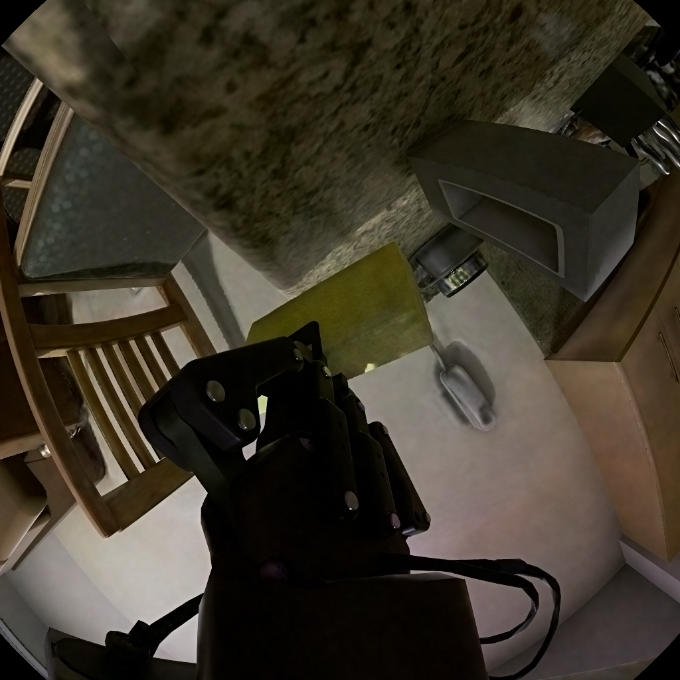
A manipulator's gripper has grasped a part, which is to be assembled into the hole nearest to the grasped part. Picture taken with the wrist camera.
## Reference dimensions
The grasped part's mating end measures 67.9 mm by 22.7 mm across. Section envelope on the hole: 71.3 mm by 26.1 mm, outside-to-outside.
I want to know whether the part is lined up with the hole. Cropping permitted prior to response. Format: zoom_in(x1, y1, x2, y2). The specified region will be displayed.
zoom_in(260, 120, 630, 490)
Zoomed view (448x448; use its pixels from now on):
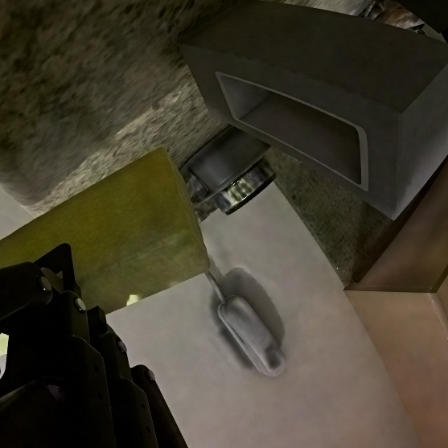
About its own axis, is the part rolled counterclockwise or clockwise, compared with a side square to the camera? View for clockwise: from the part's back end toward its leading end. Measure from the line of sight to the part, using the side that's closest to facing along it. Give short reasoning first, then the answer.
Across its leading end, its midline runs from (174, 177) to (197, 215)
Square to the camera, that would run from (174, 173) to (198, 220)
So it's rolled about 34° clockwise
So: Clockwise
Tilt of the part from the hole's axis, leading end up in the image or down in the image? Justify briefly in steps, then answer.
Leading end at (186, 197)
50 mm back along its center line: (88, 247)
If it were straight, that would be at (93, 272)
The difference has a component of 24.1 px up in the image
At about 2.29 px/mm, that's 24.1 / 2.29 = 10.5 mm
Its back end leans asin(10.5 / 50) = 12° that way, so its leading end points down in the image
So: Down
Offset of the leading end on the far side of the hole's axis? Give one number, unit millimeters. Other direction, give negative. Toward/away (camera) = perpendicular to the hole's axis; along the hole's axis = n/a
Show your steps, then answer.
Leading end at (186, 197), hole at (286, 121)
Gap along the axis ≈ 46.6 mm
Pushed straight in, it lands at (263, 134)
Its miss has a component of 26.4 px away from the camera
Scale that way ≈ 1.11 px/mm
Offset = 26.4 / 1.11 = 23.8 mm
So: 23.8
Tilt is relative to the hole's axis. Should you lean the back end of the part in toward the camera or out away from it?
toward
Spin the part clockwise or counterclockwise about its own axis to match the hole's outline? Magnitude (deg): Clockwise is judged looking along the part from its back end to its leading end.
Clockwise, 9 degrees
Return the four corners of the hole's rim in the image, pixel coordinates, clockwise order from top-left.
(219, 73), (359, 128), (361, 186), (236, 119)
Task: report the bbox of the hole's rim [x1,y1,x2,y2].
[219, 73, 361, 186]
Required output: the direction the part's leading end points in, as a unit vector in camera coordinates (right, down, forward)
[0.83, -0.40, -0.40]
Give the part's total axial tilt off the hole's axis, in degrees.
22 degrees
